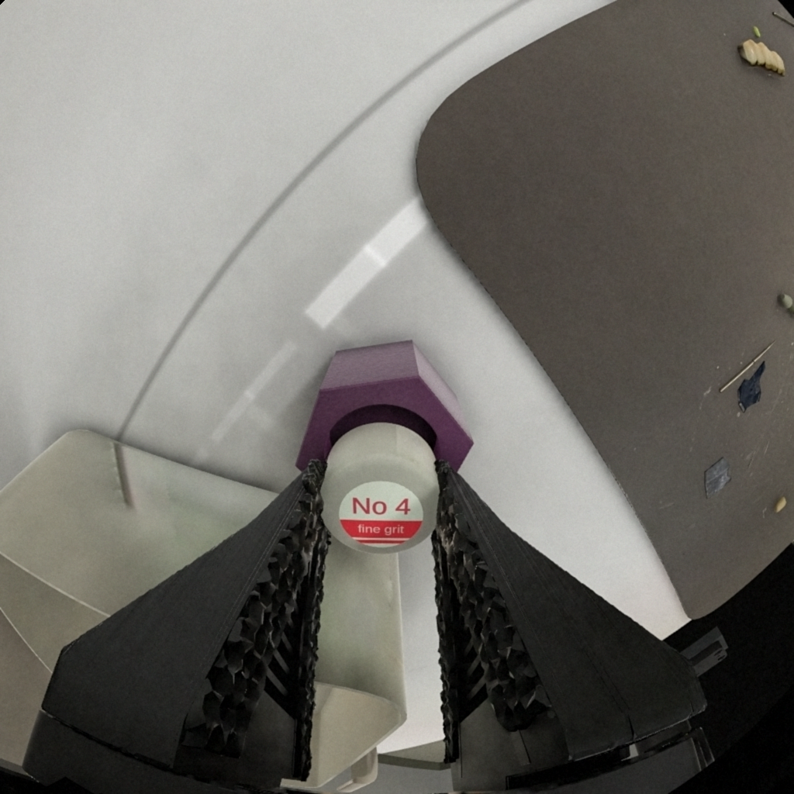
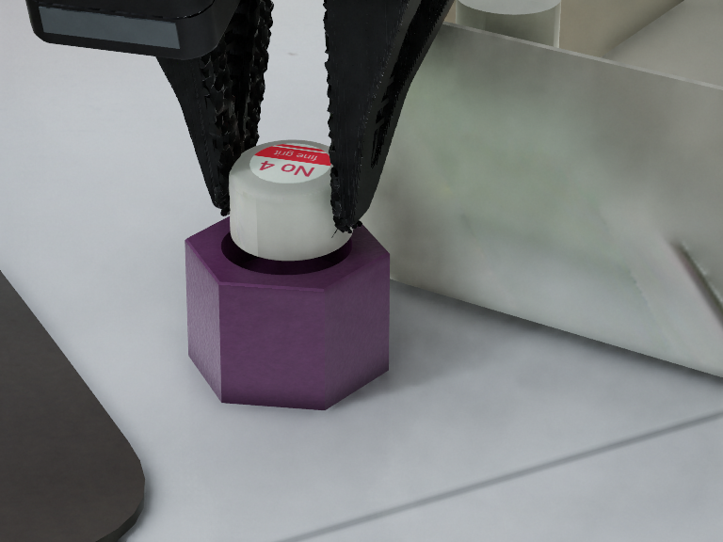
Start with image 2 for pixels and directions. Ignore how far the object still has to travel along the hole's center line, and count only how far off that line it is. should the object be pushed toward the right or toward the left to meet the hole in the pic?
toward the left
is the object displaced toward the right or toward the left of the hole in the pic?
toward the right
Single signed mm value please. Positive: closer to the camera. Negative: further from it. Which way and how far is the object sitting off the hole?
-3.2
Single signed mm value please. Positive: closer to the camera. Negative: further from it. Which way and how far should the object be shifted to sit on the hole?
3.2
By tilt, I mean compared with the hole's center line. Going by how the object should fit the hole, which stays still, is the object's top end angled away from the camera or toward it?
The top end is angled 4.2 degrees toward the camera.
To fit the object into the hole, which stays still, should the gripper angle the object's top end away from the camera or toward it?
Angle the top end 4.2 degrees away from the camera.
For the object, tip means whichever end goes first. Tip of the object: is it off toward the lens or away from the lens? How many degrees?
Away from the lens, 4.2°
